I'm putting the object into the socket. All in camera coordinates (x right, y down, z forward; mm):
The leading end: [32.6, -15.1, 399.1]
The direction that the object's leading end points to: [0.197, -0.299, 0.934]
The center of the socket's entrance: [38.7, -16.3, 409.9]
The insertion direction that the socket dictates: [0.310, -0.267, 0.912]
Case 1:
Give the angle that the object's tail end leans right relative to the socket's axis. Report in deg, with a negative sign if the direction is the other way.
7
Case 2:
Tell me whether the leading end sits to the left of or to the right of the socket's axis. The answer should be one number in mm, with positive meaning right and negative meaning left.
-2.5
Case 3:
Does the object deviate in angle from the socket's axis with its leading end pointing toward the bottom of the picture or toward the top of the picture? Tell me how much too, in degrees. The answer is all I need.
up, 1°
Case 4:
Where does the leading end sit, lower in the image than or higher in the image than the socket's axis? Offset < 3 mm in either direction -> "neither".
neither
